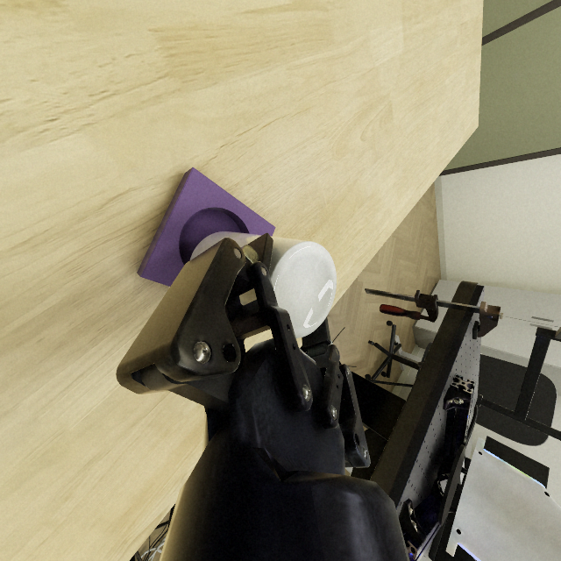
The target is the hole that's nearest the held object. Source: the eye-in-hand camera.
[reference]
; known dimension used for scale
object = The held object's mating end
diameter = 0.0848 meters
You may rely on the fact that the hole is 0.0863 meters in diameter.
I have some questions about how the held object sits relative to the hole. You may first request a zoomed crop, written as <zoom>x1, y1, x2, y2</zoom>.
<zoom>130, 180, 320, 370</zoom>
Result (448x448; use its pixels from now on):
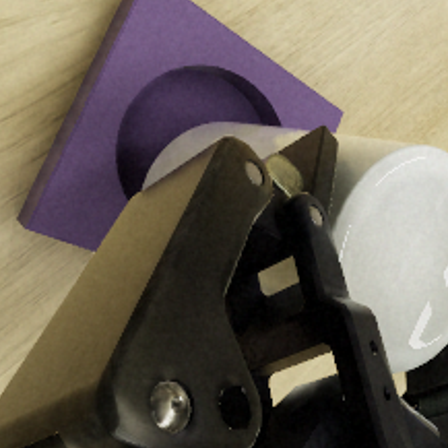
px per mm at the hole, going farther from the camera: 2.0
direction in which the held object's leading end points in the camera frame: [-0.64, -0.16, 0.75]

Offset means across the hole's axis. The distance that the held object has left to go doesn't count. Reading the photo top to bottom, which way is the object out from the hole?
Toward the bottom

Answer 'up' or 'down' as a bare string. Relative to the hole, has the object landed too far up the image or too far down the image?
down
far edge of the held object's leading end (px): (299, 222)
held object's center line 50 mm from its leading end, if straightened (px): (281, 226)
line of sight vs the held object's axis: 26.6°
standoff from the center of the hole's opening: 7.9 mm
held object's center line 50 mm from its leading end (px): (282, 225)
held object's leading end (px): (227, 211)
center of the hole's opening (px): (210, 158)

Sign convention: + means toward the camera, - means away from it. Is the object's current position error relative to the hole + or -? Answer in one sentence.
The error is -.

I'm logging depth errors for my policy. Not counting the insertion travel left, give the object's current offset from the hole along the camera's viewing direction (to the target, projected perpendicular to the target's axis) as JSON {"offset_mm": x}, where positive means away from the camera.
{"offset_mm": 9.9}
